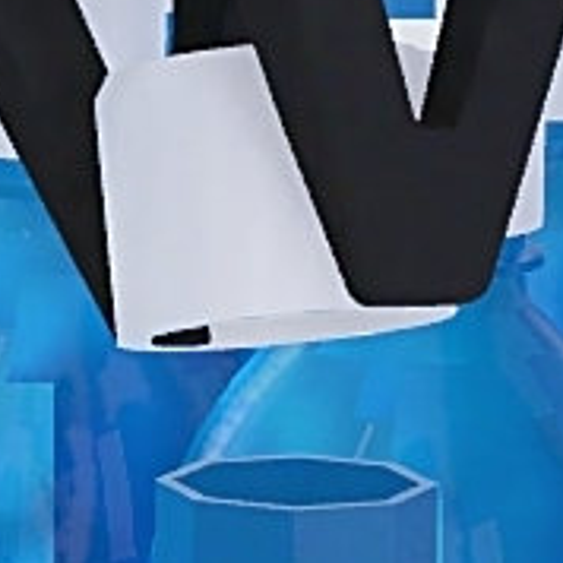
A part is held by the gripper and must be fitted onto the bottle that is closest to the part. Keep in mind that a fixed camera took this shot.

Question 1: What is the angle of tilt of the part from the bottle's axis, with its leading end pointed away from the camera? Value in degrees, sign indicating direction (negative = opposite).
-16

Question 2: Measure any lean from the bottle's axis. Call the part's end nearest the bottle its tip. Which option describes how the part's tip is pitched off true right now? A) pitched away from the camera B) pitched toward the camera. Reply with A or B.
B

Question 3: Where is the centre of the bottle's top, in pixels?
(297, 481)

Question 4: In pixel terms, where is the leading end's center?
(287, 328)

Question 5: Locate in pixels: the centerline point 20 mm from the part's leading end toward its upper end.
(266, 108)

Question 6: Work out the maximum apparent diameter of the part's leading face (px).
341 px

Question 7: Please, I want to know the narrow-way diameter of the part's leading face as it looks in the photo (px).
31 px

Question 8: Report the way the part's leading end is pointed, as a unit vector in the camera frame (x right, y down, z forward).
[0.10, 0.99, -0.04]

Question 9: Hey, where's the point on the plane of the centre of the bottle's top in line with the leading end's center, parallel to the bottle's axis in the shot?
(284, 484)

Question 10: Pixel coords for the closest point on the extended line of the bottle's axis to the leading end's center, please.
(299, 326)

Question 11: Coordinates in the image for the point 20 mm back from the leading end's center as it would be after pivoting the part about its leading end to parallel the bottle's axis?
(290, 108)
